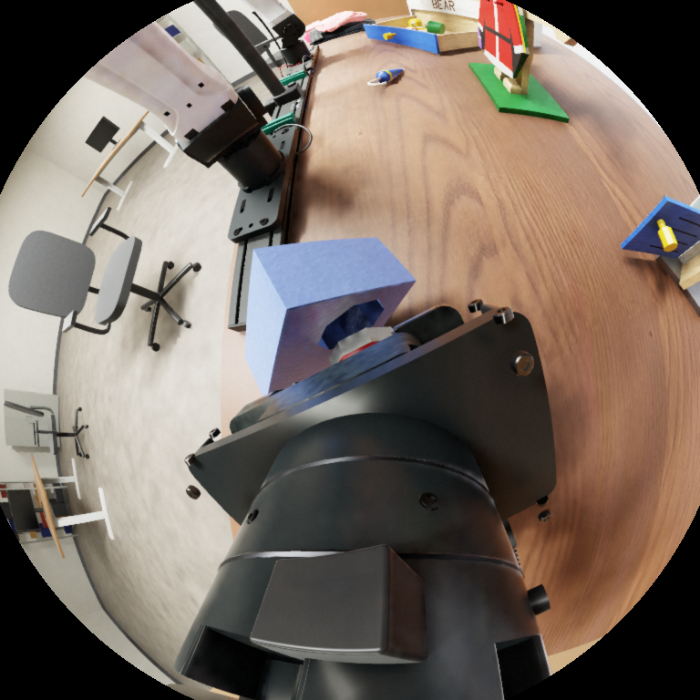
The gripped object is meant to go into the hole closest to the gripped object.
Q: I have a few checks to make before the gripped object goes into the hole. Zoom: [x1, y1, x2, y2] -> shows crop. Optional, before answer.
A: [280, 270, 430, 420]
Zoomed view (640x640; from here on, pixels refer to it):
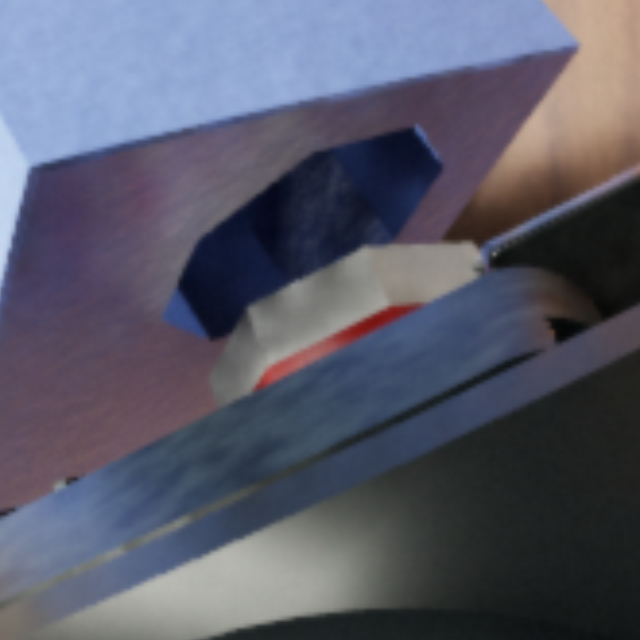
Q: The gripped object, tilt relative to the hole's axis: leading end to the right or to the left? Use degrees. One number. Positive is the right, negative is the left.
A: 10.9
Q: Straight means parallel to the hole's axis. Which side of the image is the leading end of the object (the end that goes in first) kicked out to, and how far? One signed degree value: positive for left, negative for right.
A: -10.9°
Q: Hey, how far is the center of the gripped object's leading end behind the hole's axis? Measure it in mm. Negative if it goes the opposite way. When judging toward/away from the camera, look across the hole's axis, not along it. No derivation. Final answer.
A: 10
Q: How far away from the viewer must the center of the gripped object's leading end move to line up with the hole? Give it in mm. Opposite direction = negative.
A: -10
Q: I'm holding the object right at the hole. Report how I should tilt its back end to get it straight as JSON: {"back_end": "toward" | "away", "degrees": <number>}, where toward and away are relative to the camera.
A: {"back_end": "away", "degrees": 10.4}
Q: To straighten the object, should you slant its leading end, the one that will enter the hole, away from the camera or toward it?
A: toward
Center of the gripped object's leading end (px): (358, 331)
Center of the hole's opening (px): (307, 240)
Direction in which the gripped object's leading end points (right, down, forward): [-0.31, -0.83, 0.46]
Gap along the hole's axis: 12 mm
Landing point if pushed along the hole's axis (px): (314, 266)
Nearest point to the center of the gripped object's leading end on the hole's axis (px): (354, 308)
